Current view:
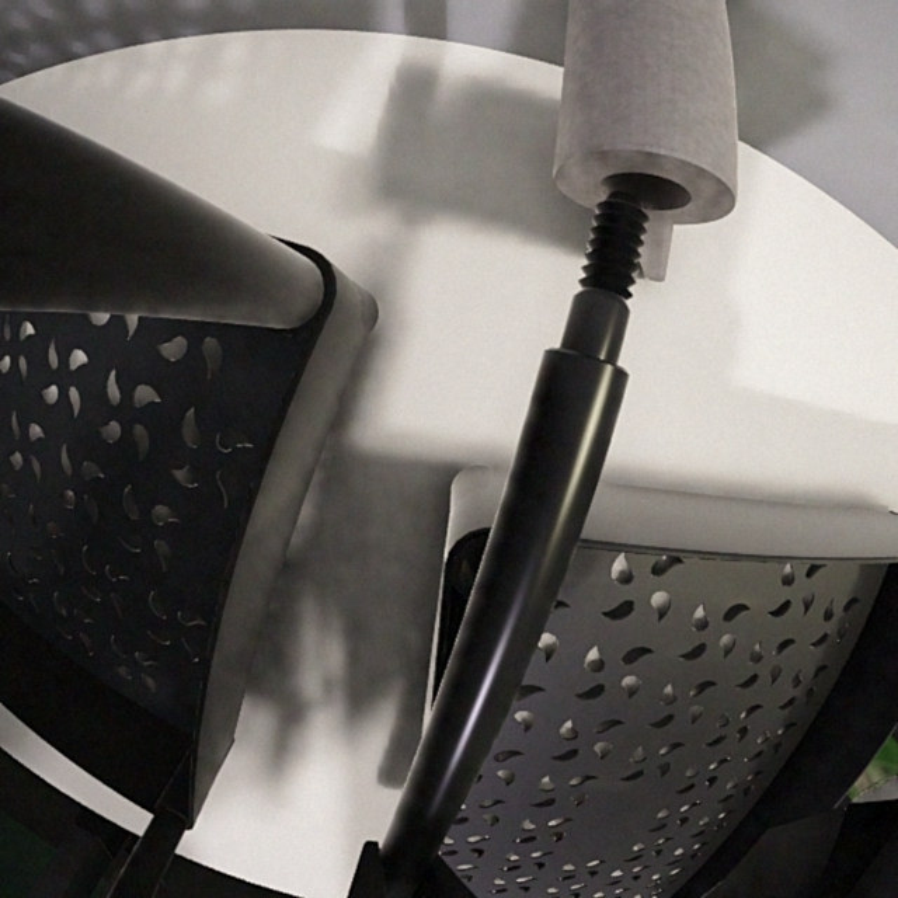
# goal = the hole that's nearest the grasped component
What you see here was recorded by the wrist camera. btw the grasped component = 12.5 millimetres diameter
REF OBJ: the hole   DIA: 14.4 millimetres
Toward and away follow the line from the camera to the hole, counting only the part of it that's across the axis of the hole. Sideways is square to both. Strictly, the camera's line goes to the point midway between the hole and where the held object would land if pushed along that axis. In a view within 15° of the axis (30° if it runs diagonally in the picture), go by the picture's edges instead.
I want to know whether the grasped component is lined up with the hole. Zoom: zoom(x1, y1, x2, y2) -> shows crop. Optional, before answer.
zoom(360, 80, 730, 450)
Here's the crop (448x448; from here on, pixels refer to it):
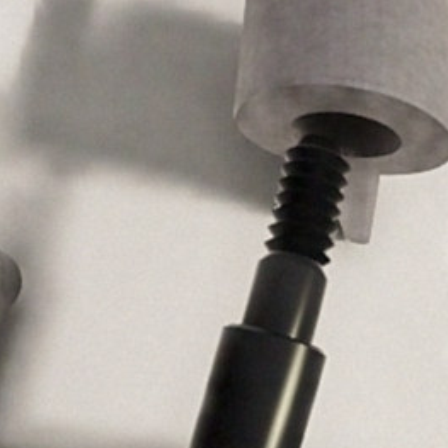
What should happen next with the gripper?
Swing the grasped component's tail end 5.5° to the right and 4.5° away from the viewer, pivoting on its leading end. Move the grasped component 2.9 mm to the right and 2.5 mm away from the viewer. Then slide it straight in.
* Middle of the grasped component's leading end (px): (321, 144)
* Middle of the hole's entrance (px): (345, 136)
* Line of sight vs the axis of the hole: 66.9°
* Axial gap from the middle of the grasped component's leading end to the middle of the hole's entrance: 2.7 mm
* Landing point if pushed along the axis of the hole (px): (322, 125)
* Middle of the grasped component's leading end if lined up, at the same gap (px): (343, 155)
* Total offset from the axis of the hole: 3.9 mm
